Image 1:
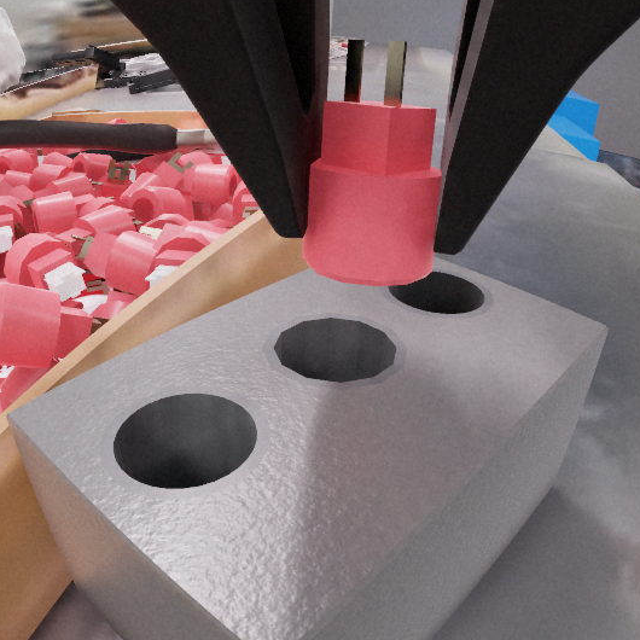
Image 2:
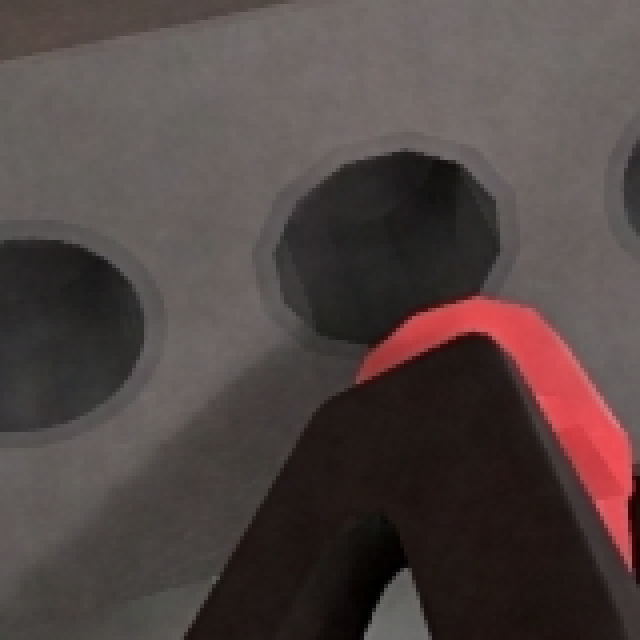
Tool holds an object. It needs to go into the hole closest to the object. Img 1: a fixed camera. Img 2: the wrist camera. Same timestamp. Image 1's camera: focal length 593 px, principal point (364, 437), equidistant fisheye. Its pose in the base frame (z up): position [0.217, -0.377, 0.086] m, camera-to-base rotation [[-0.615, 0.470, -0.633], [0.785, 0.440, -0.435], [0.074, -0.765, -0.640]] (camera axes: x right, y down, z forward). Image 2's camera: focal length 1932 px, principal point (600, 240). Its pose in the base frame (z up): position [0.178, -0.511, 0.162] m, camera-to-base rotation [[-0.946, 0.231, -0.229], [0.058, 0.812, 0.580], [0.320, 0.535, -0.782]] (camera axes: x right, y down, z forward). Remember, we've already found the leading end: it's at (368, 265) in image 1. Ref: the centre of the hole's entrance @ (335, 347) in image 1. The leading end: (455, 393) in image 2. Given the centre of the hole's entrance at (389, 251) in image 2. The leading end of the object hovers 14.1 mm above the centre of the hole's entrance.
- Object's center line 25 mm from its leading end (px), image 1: (383, 76)
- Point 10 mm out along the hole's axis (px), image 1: (339, 286)
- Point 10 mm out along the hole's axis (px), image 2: (421, 324)
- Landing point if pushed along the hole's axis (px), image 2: (409, 287)
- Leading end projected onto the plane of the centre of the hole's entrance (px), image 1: (360, 354)

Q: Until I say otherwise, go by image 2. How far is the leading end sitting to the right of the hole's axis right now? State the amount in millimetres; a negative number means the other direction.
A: 0.3

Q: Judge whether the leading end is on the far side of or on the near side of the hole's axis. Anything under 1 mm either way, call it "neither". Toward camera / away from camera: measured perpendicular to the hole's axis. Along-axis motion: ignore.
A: Far side

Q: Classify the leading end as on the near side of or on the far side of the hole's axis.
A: Far side

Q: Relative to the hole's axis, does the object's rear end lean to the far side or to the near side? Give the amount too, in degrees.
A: Near side, 2.1°

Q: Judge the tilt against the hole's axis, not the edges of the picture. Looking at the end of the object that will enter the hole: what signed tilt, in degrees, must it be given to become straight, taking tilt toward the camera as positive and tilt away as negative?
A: 2.1°

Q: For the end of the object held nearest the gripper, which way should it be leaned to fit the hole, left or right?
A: left

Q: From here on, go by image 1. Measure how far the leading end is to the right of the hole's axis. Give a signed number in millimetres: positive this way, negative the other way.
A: 3.7
